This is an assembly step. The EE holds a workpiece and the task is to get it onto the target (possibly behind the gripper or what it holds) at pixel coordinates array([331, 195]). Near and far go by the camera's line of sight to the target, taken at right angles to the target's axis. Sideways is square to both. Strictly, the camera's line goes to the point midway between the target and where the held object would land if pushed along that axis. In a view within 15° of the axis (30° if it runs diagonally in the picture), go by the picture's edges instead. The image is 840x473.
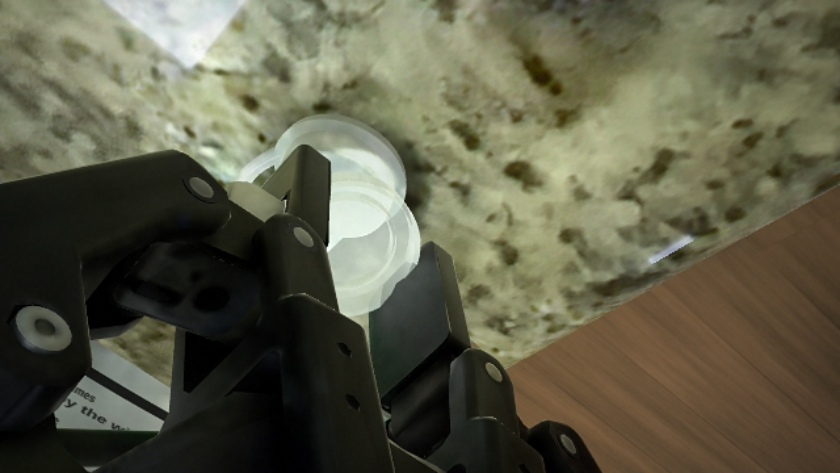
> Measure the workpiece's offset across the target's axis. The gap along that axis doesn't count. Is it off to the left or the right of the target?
right
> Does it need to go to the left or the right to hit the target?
left
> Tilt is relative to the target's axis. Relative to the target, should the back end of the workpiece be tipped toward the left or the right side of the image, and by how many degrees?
Toward the left side, 13 degrees
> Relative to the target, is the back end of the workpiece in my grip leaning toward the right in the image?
Yes
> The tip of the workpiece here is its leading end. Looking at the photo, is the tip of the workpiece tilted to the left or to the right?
To the left.
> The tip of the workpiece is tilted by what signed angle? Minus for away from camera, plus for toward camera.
-24°
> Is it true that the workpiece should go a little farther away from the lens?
No
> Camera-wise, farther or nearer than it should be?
Farther
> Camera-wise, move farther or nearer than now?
Nearer
